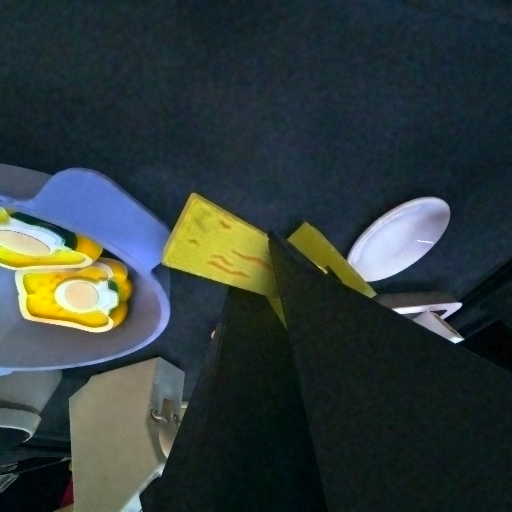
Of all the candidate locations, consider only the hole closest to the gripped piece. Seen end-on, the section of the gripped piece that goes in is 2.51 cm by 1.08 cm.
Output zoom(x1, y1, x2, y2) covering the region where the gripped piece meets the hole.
zoom(150, 120, 430, 400)
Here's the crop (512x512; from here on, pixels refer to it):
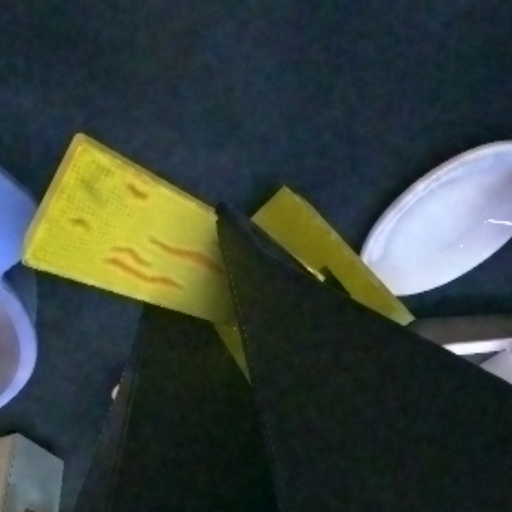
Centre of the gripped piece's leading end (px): [290, 300]
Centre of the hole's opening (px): [303, 305]
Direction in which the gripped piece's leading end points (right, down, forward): [0.76, 0.35, 0.55]
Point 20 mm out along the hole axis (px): [273, 295]
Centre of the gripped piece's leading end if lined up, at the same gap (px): [296, 303]
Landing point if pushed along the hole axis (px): [297, 302]
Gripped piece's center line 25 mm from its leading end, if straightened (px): [246, 286]
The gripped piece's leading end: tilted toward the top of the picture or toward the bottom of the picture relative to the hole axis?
Down
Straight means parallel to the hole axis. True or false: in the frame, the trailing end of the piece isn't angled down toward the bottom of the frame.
True
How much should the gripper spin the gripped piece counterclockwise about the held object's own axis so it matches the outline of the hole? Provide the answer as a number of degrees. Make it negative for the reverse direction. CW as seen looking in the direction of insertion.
-14
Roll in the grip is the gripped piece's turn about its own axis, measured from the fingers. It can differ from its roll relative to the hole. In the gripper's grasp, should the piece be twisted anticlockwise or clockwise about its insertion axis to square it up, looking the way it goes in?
Clockwise
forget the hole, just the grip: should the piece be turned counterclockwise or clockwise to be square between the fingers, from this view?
clockwise
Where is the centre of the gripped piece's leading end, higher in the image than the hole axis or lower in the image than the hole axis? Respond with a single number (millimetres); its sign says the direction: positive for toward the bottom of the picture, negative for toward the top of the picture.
-0.4
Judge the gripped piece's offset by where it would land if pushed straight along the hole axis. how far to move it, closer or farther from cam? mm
closer, 2.5 mm
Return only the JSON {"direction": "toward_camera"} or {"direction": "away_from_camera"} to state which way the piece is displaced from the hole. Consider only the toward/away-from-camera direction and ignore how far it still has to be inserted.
{"direction": "away_from_camera"}
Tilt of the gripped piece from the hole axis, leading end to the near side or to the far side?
Near side
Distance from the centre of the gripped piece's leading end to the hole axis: 2.5 mm
